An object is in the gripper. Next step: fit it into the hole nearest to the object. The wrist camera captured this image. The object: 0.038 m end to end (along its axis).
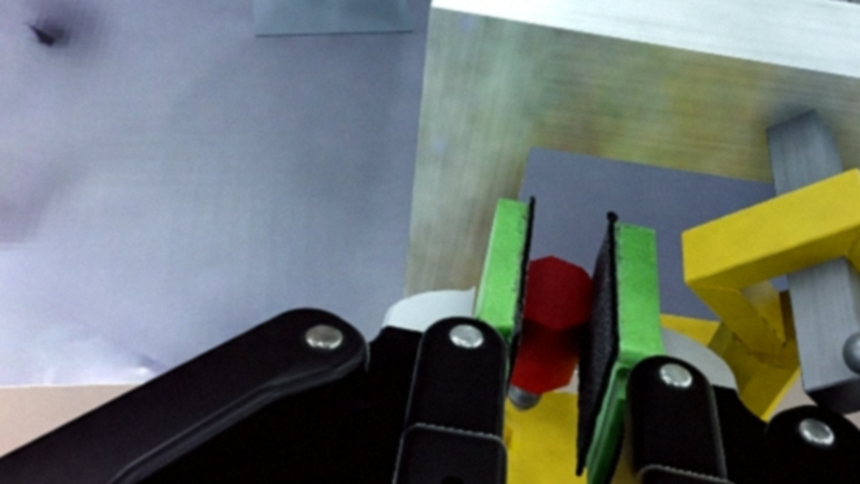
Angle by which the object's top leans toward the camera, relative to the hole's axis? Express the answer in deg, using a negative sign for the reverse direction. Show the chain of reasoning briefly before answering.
If it were straight, the object would be seen about 28° from end-on
It's seen about 33° from end-on
Its top leans 33 - 28 = 5° away from the camera, so its lower end points toward the camera
Answer: -5
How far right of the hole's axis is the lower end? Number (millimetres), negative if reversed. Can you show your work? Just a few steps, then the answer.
Lower end at (521, 404), hole at (492, 434)
Gap along the axis ≈ 8.2 mm
Pushed straight in, it lands at (515, 422)
Its miss has a component of 19.2 px right
Scale that way ≈ 4.75 px/mm
Offset = 19.2 / 4.75 = 4.0 mm
Answer: 4.0
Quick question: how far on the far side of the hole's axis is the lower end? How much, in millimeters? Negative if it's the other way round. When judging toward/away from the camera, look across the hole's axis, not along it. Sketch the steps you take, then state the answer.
Lower end at (521, 404), hole at (492, 434)
Gap along the axis ≈ 8.2 mm
Pushed straight in, it lands at (515, 422)
Its miss has a component of 17.9 px away from the camera
Scale that way ≈ 4.4 px/mm
Offset = 17.9 / 4.4 = 4.1 mm
Answer: 4.1
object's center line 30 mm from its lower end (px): (546, 317)
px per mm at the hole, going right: 4.8
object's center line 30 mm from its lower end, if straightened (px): (545, 328)
